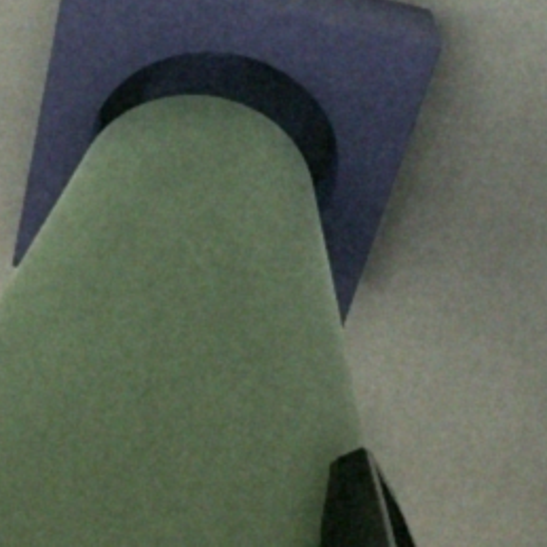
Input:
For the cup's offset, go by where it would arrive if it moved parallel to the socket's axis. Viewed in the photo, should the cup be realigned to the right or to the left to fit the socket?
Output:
Right
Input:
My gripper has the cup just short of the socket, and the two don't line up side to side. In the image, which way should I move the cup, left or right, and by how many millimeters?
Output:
Right, 3 mm
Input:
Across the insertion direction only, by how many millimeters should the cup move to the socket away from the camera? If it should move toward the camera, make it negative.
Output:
-3 mm
